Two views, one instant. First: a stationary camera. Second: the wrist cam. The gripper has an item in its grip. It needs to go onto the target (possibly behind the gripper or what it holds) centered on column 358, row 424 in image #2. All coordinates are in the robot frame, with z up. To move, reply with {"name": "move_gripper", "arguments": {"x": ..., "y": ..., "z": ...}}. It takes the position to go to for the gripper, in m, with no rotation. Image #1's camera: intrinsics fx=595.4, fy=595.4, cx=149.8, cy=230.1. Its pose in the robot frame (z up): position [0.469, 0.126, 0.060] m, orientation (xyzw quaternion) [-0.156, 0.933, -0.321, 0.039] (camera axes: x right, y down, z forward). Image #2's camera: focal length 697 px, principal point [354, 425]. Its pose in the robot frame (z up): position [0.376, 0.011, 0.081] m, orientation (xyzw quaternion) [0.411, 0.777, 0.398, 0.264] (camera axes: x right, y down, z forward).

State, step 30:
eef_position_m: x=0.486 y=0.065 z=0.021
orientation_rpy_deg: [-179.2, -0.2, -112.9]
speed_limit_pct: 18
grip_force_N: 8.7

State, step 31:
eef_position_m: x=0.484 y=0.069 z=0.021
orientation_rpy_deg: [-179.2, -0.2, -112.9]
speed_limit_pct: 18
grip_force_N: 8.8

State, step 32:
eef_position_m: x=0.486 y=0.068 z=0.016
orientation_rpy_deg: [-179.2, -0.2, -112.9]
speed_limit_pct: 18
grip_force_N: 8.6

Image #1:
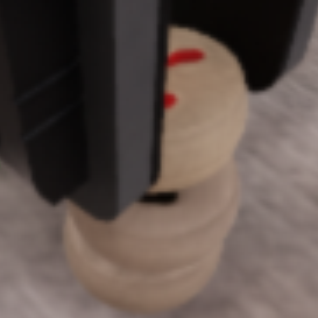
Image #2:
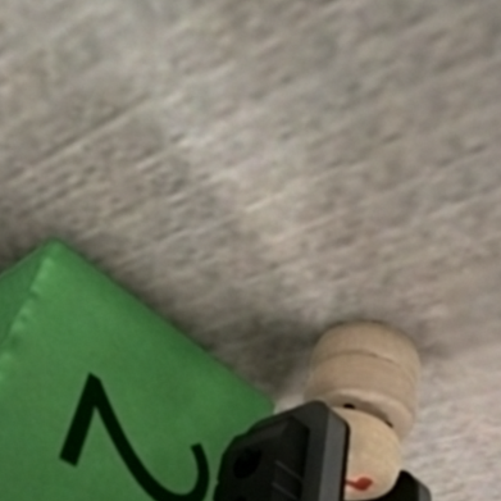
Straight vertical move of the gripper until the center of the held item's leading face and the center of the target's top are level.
{"name": "move_gripper", "arguments": {"x": 0.486, "y": 0.068, "z": 0.013}}

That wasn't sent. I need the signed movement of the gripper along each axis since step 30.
x=0.000 y=0.003 z=-0.005

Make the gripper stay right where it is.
{"name": "move_gripper", "arguments": {"x": 0.486, "y": 0.068, "z": 0.016}}
